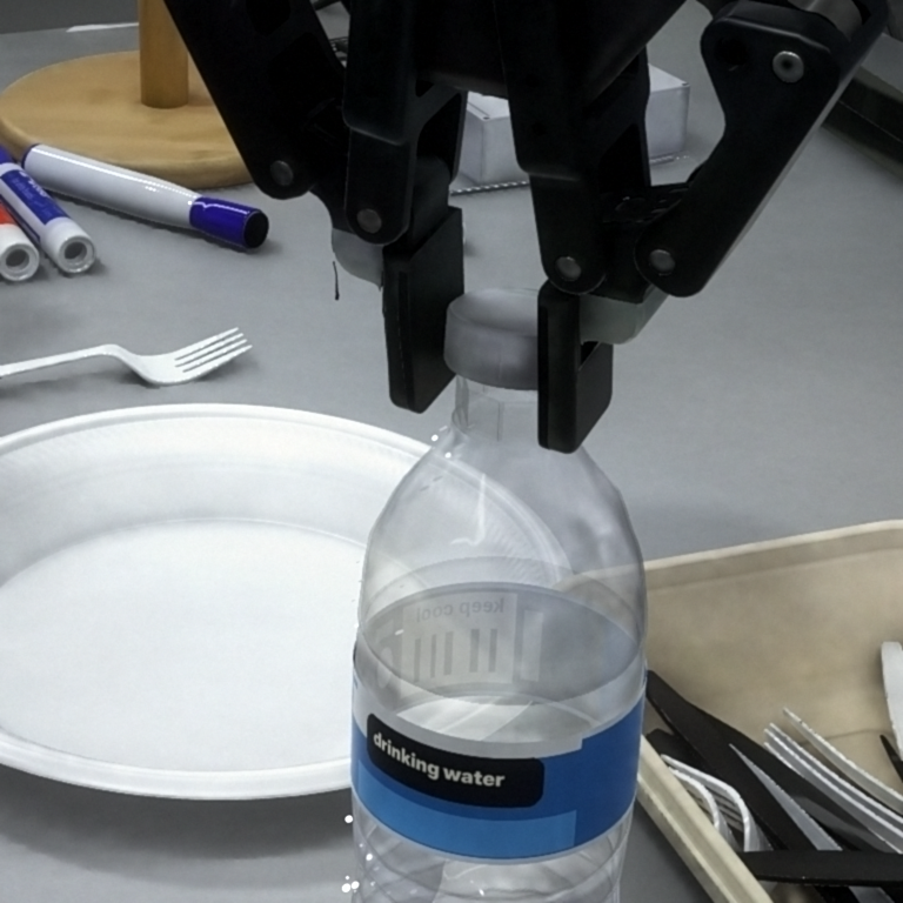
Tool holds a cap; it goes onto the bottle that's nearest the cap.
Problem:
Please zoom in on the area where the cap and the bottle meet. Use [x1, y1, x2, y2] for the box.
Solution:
[440, 270, 640, 470]
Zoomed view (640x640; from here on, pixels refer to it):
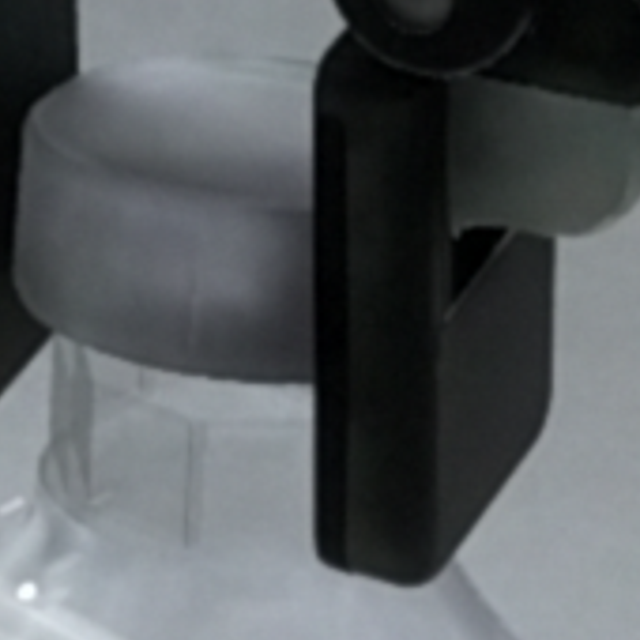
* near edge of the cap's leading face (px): [244, 390]
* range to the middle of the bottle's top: 46.9 cm
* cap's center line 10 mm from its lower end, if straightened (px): [256, 161]
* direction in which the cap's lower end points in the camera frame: [-0.08, 0.92, 0.38]
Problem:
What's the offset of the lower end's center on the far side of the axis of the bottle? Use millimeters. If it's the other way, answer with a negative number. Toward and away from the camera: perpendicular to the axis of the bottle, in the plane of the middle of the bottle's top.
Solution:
0
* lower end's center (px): [248, 307]
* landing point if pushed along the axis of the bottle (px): [245, 350]
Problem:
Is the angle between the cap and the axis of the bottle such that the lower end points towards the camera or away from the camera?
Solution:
towards
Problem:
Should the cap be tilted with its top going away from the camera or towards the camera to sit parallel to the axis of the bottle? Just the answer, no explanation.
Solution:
towards
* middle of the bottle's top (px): [244, 348]
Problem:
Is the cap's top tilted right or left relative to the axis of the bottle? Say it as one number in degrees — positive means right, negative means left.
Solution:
+2
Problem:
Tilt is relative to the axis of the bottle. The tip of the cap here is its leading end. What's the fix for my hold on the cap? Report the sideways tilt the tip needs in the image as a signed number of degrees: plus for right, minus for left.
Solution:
2°
